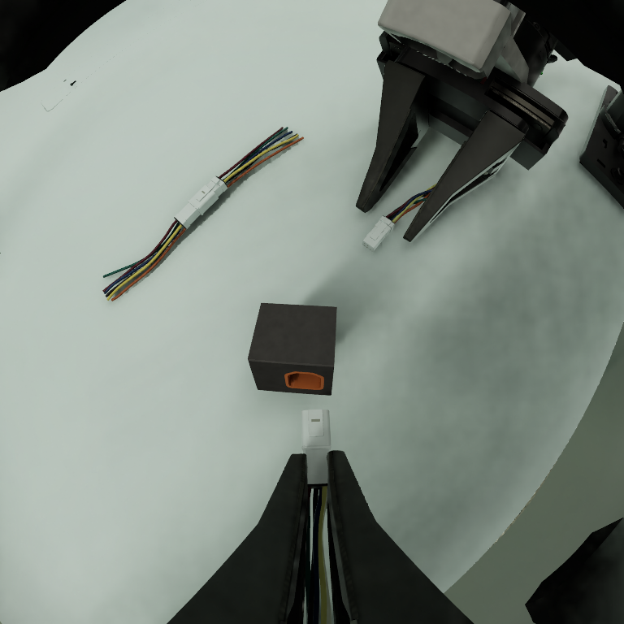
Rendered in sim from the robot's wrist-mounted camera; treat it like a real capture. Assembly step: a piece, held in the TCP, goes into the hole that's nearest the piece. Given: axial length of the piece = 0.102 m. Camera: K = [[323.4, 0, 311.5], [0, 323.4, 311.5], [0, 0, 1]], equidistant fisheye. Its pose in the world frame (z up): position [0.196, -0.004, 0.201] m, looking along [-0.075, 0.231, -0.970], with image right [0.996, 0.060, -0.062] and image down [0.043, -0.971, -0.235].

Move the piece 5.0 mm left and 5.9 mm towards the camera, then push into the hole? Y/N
No. Swing the piece's rear end 6.2° left, pivoting on its leading end. Then make that move, and push it straight in.
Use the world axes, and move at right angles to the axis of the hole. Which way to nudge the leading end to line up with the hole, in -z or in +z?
+z
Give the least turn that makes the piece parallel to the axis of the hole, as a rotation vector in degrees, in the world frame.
[-1, -3, -5]
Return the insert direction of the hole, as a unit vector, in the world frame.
[0.00, 0.89, -0.46]
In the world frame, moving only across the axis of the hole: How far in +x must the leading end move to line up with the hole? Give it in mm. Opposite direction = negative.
-4.5
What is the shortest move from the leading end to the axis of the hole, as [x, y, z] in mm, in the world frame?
[-4.5, 2.9, 5.6]
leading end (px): x=315, y=413
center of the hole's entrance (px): x=304, y=381
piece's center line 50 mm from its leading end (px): x=320, y=556
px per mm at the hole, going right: 2.8
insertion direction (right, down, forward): [0.08, -0.75, 0.65]
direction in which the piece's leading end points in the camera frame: [-0.03, -0.77, 0.64]
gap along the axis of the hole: 9.5 mm
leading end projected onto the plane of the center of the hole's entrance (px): x=317, y=390
